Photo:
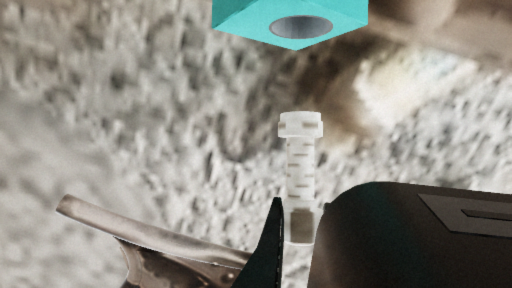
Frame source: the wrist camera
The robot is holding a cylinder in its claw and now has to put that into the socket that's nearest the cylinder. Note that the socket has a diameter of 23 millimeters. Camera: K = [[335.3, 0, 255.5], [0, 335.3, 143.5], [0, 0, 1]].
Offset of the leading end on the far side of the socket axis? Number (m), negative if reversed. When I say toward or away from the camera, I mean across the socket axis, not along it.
0.0079
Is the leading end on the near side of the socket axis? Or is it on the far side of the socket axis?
far side
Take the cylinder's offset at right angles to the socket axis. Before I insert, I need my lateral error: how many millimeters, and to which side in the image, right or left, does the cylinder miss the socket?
0.6 mm, right
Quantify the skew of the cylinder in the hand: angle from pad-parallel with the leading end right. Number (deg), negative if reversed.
-5
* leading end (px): x=300, y=113
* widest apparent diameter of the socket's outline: 58 px
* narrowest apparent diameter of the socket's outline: 22 px
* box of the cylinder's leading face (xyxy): [280, 110, 320, 115]
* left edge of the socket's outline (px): x=271, y=28
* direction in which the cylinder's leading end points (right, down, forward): [0.01, -1.00, 0.05]
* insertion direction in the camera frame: [0.02, -1.00, 0.03]
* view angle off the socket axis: 69 degrees
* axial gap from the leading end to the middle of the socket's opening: 0.0333 m
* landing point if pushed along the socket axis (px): x=301, y=35
